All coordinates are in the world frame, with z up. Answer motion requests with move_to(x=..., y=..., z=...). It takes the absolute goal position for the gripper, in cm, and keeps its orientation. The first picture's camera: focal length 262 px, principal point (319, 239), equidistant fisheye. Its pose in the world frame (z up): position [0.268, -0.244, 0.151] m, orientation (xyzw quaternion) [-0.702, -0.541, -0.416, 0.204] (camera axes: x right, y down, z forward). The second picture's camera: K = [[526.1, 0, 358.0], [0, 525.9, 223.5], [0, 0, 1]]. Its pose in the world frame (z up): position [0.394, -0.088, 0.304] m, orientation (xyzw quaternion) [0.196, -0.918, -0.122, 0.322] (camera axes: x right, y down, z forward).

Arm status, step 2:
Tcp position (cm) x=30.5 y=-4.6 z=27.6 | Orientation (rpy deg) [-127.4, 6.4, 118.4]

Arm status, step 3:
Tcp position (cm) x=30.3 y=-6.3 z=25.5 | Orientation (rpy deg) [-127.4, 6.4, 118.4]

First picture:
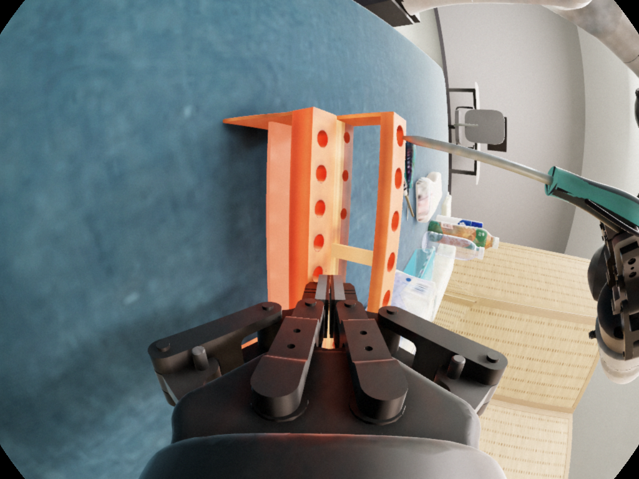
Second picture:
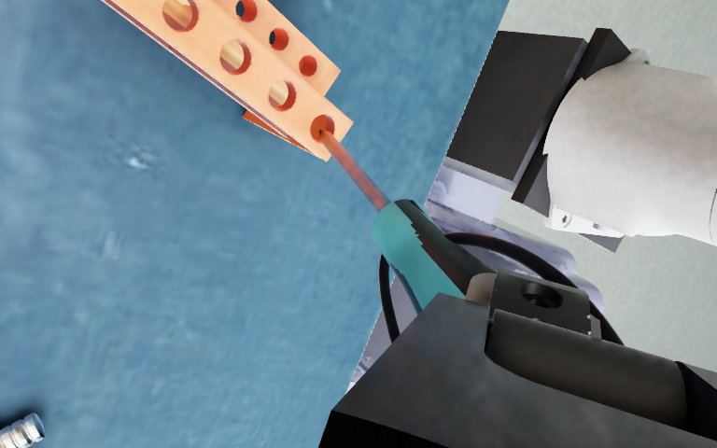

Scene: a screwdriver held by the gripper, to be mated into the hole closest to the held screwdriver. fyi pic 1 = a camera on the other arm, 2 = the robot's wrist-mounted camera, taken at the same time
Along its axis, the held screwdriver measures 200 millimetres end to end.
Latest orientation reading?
[-127.4, 6.4, 118.4]
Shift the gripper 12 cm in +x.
move_to(x=42.3, y=-6.3, z=25.5)
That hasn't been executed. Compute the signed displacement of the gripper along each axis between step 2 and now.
x=-0.2 y=-1.7 z=-2.1
